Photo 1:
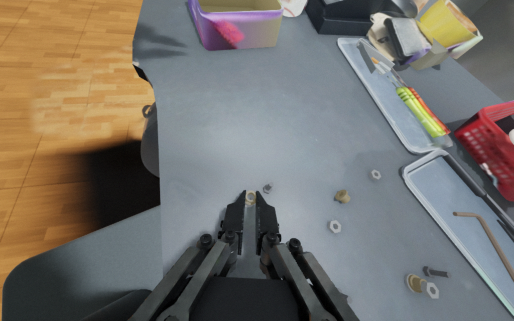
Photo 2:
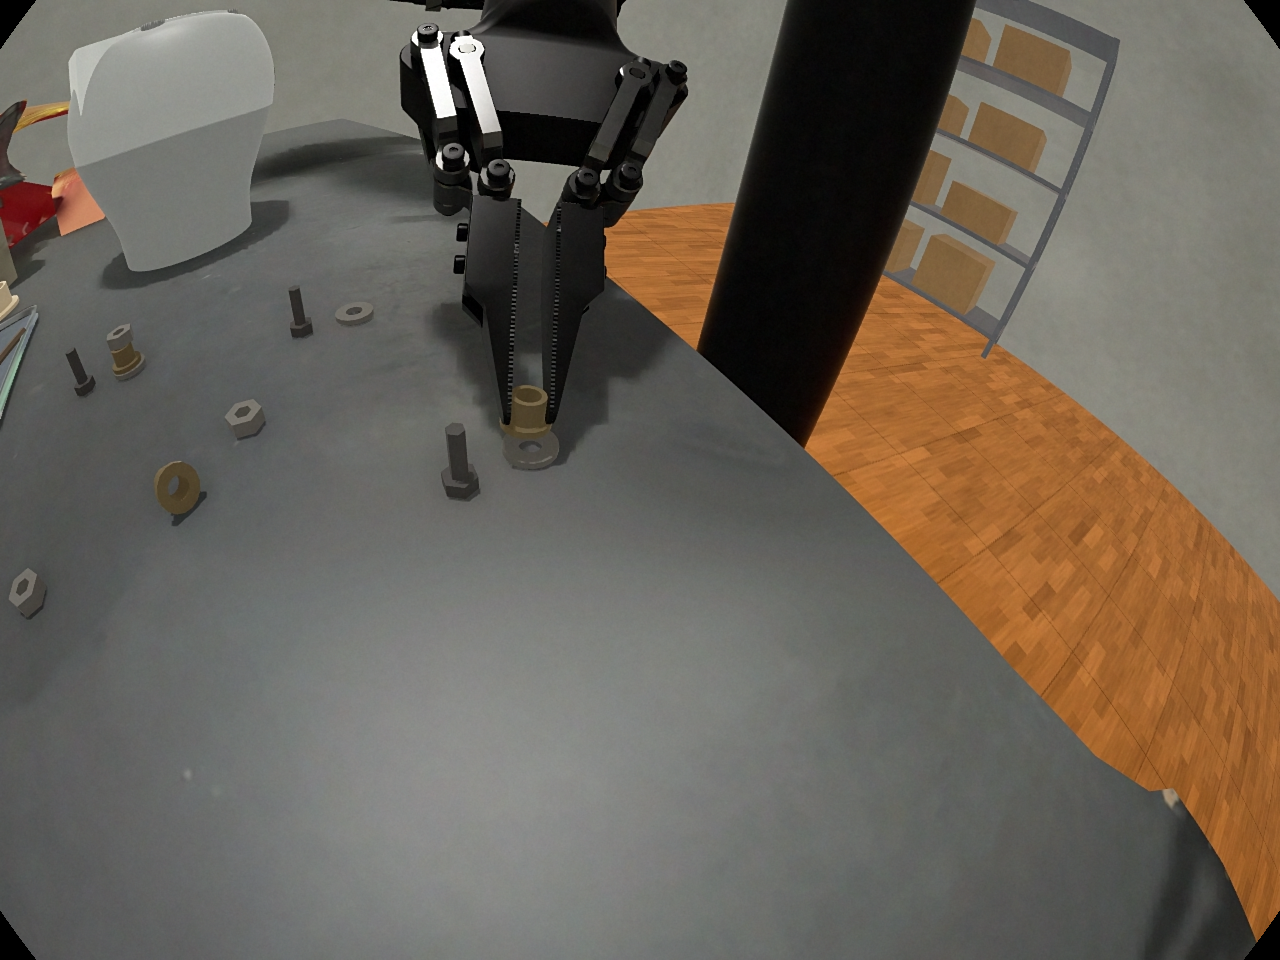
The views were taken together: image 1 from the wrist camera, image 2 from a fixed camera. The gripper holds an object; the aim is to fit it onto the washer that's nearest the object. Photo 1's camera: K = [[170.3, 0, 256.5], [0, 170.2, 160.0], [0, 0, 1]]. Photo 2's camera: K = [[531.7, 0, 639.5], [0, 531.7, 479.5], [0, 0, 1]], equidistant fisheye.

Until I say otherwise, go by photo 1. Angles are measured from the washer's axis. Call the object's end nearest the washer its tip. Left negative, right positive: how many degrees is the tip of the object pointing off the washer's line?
4°

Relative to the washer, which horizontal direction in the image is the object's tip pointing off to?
Right

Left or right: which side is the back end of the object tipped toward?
Left

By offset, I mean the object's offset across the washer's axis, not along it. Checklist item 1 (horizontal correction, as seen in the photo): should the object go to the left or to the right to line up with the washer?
Left

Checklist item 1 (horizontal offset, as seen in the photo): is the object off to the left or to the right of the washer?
Right

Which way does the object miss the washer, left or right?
right

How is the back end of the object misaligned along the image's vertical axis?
Tilted down

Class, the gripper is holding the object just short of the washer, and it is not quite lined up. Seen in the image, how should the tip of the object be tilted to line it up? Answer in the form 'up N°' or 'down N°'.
down 4°
